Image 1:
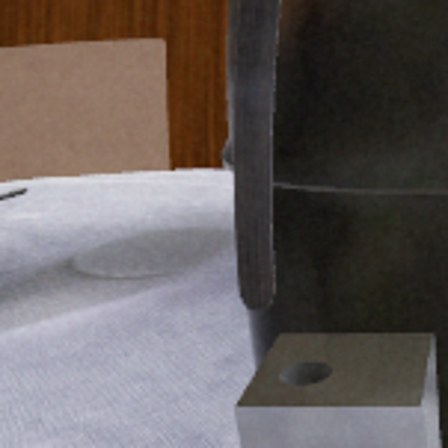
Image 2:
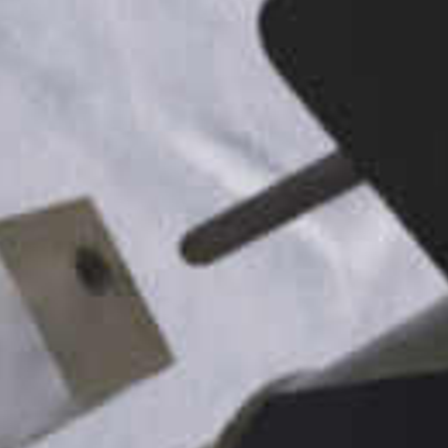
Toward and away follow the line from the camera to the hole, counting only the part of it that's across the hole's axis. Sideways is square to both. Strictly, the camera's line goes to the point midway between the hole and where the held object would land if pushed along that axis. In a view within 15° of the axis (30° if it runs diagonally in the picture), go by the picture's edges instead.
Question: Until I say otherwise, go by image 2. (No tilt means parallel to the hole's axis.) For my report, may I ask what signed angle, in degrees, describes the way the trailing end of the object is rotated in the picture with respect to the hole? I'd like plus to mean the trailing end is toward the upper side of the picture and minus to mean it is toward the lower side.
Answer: -2°

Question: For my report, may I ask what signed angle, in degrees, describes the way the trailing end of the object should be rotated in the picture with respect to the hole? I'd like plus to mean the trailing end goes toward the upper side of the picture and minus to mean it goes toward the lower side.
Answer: +2°

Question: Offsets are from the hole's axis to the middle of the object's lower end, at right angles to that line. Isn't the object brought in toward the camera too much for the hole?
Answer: No

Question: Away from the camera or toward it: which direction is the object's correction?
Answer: Toward the camera.

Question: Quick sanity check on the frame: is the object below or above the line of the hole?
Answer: Below
